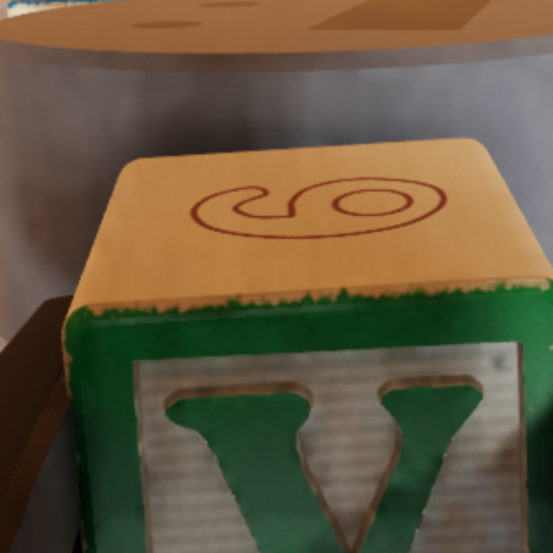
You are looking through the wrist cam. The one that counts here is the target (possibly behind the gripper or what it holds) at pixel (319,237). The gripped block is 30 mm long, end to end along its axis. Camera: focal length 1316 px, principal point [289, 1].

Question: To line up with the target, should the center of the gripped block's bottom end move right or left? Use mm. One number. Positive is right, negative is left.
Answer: 1
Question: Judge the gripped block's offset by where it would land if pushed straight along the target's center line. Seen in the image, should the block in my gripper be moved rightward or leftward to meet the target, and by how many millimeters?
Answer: Rightward, 1 mm
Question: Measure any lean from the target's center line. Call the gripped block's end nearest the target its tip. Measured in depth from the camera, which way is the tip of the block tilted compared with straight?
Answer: Toward the camera
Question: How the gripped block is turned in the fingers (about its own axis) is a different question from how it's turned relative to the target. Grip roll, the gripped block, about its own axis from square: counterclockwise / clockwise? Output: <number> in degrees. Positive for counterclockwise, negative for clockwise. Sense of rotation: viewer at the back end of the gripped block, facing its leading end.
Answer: 1
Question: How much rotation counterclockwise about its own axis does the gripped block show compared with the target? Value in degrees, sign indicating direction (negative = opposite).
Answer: 2
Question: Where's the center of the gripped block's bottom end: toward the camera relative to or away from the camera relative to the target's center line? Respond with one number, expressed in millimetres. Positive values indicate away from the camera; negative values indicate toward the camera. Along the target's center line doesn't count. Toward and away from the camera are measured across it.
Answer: 4
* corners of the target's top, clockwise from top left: [215, 62], [411, 55], [420, 408], [228, 415]
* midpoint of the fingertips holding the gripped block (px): [316, 351]
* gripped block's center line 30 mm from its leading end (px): [328, 531]
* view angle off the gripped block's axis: 24 degrees
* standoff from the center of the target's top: 11 mm
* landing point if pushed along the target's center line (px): [310, 279]
